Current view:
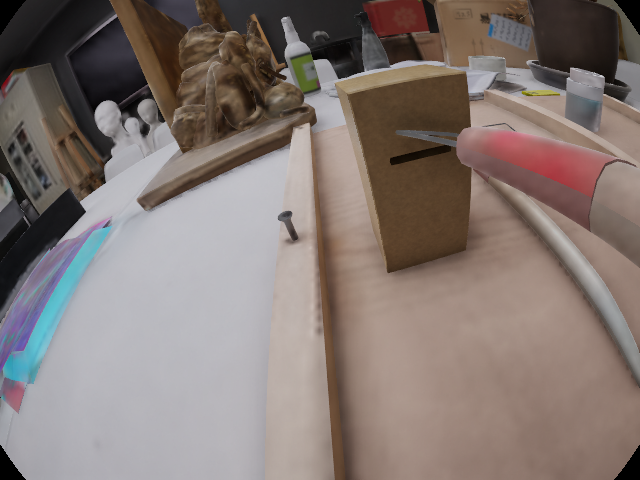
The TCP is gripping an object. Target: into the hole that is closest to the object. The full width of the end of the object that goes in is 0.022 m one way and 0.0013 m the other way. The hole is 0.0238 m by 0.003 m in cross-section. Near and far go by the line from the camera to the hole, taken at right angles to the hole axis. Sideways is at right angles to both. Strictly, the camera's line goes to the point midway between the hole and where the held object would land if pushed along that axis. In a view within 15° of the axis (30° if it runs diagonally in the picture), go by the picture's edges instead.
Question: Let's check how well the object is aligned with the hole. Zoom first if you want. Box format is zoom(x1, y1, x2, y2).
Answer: zoom(350, 70, 590, 310)
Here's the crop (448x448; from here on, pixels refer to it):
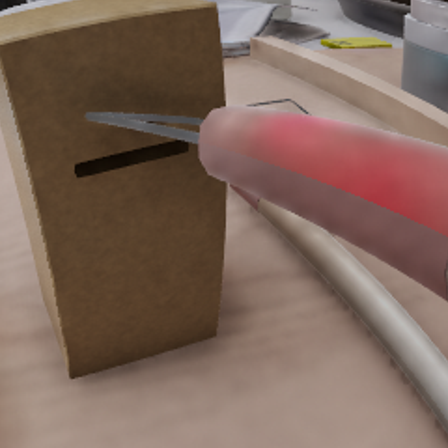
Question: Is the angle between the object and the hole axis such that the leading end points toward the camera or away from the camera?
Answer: away
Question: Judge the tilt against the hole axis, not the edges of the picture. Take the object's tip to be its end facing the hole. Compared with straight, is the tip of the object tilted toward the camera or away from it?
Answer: The tip is tilted 10.3° away from the camera.
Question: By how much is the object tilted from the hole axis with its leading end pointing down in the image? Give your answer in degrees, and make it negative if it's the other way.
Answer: 8.8
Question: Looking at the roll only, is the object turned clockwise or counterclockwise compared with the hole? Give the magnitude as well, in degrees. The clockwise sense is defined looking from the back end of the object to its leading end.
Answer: clockwise, 13.9 degrees
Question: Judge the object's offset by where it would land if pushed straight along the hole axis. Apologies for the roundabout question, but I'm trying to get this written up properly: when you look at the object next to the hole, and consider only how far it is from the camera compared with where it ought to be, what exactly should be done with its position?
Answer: Move it farther from the camera
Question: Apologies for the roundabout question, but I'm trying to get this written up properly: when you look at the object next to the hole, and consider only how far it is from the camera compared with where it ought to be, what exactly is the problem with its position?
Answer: It's too close to the camera
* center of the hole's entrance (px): (134, 157)
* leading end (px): (140, 117)
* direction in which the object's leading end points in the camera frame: [0.01, -0.45, 0.89]
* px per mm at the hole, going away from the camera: 4.6
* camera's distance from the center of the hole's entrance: 9.4 cm
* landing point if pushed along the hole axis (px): (134, 112)
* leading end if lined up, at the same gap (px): (139, 162)
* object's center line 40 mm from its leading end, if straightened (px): (278, 234)
